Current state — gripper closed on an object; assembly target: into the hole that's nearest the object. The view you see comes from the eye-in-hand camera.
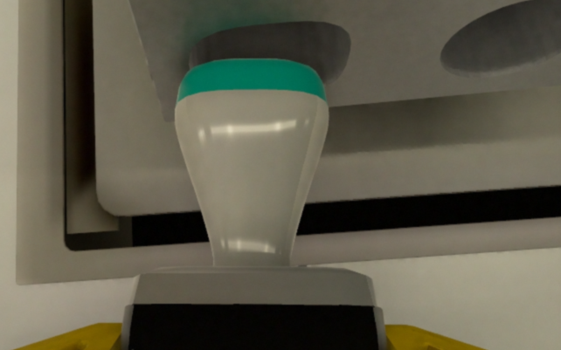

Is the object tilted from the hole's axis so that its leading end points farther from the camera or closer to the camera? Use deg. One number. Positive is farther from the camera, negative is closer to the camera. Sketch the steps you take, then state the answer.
If it were straight, the object would be seen about 60° from end-on
It's seen about 59° from end-on
Its tail end leans 60 - 59 = 1° closer to the camera, so its leading end points farther from the camera
So: +1
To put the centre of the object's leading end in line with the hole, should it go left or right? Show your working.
Leading end at (251, 79), hole at (269, 64)
Gap along the axis ≈ 2.6 mm
Pushed straight in, it lands at (249, 67)
Its miss has a component of 19.8 px left
Scale that way ≈ 5.27 px/mm
Offset = 19.8 / 5.27 = 3.8 mm
So: right
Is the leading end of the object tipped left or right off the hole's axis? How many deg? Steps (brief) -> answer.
Leading end at (251, 79)
30 mm back along its center line: (251, 233)
If it were straight, that would be at (269, 233)
The difference has a component of 17.1 px left
At about 5.96 px/mm, that's 17.1 / 5.96 = 2.9 mm
Its tail end leans asin(2.9 / 30) = 6° that way, so its leading end points right
So: 6° right
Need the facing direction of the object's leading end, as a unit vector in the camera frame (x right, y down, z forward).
[0.01, -0.91, 0.42]
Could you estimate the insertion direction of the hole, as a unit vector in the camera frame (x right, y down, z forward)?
[-0.08, -0.91, 0.41]
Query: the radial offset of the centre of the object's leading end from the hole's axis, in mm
3.8
